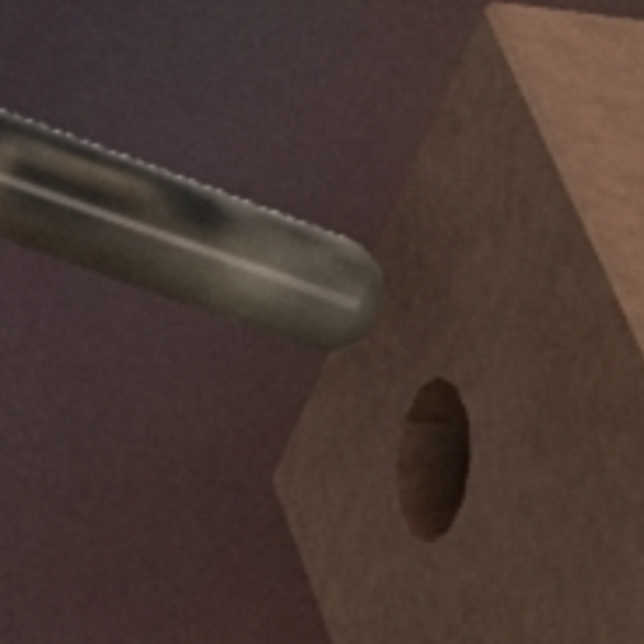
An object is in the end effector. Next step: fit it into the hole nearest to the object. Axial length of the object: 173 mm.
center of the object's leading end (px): (361, 306)
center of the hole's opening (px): (433, 459)
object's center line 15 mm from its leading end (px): (158, 232)
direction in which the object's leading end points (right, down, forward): [0.88, 0.31, 0.37]
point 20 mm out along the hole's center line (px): (154, 435)

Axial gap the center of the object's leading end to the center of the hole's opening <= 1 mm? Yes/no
no
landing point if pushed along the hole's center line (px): (490, 319)

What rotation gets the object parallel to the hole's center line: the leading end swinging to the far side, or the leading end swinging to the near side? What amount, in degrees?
2 degrees to the near side

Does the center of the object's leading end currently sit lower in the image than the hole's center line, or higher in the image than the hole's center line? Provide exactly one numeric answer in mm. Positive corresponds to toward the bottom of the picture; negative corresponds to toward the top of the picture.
-9.5

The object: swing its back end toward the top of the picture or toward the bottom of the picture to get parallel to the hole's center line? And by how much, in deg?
13 degrees down

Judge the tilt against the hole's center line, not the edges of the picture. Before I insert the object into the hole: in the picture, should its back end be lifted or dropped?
Dropped

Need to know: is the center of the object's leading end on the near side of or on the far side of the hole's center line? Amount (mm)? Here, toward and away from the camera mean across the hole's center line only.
6.6 mm to the near side

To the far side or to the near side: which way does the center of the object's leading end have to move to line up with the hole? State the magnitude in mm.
6.6 mm to the far side
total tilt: 13 degrees
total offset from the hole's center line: 11.6 mm
